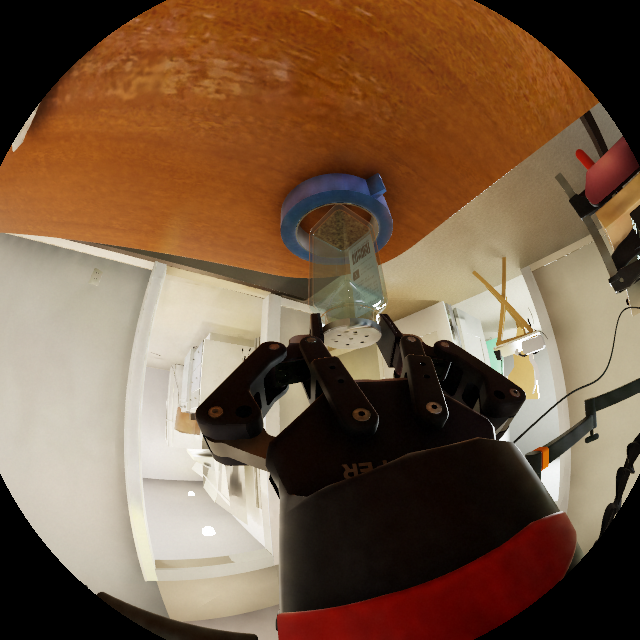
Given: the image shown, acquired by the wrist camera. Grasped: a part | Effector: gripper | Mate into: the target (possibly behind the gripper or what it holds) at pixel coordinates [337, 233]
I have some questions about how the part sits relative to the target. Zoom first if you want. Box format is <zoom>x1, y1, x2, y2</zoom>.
<zoom>220, 100, 510, 390</zoom>
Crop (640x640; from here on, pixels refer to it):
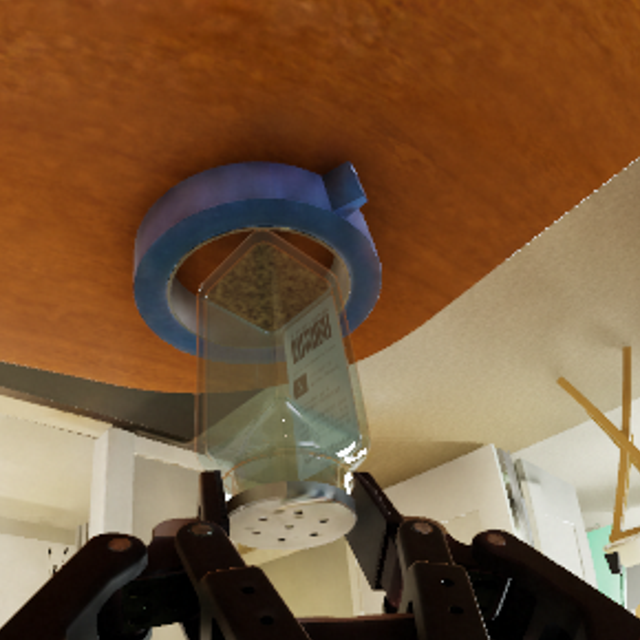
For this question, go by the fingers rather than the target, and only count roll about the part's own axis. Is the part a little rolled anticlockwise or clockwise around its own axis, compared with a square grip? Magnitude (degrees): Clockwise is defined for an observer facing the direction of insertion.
clockwise, 33°
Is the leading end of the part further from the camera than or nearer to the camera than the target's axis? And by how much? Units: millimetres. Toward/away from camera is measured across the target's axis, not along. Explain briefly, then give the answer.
Leading end at [267, 281], target at [259, 295]
Gap along the axis ≈ 8.4 mm
Pushed straight in, it lands at [265, 266]
Its miss has a component of 27.8 px nearer to the camera
Scale that way ≈ 1.62 px/mm
Offset = 27.8 / 1.62 = 17.2 mm
Answer: nearer, 17.2 mm
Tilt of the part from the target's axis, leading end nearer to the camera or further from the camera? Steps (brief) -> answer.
If it were straight, the part would be seen about 46° from end-on
It's seen about 41° from end-on
Its back end leans 46 - 41 = 5° nearer to the camera, so its leading end points further from the camera
Answer: further
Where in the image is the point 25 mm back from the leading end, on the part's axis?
[271, 324]
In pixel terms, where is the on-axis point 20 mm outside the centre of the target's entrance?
[263, 330]
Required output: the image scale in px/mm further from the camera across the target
1.5
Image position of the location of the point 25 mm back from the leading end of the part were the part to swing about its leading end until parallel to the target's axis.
[273, 328]
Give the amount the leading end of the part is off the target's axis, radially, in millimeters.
17.6 mm
